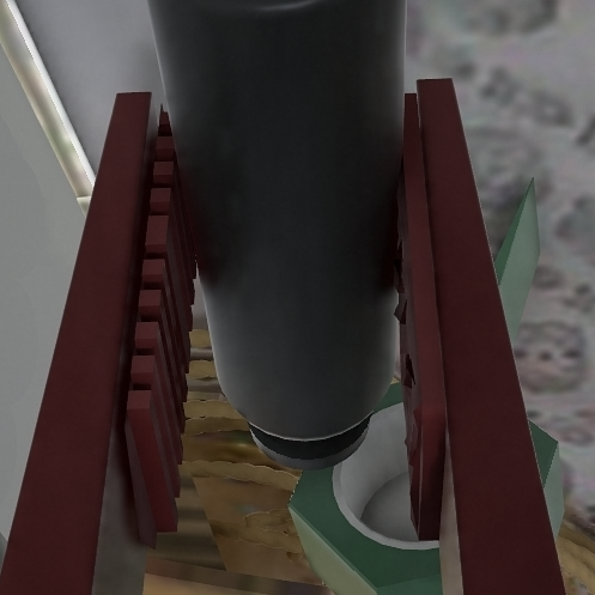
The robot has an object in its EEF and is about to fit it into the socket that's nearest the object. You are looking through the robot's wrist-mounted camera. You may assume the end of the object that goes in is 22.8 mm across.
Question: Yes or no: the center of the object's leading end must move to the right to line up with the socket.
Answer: Yes
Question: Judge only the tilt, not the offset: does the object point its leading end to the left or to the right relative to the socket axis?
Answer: Left
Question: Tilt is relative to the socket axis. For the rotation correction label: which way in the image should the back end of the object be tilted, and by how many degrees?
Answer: Left, 7°
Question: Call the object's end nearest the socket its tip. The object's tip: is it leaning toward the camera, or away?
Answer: away
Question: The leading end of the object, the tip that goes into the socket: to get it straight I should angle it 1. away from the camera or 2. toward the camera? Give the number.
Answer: 2
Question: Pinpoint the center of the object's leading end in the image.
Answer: [309, 419]
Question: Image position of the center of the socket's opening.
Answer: [421, 471]
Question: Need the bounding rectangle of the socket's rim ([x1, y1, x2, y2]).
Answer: [340, 406, 503, 541]
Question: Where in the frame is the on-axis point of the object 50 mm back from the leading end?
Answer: [289, 191]
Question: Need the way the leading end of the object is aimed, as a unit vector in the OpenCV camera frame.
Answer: [0.08, 0.56, 0.82]
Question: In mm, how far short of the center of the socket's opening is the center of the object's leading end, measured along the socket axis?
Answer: 15.9 mm
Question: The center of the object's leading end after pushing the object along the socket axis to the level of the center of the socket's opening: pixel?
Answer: [330, 484]
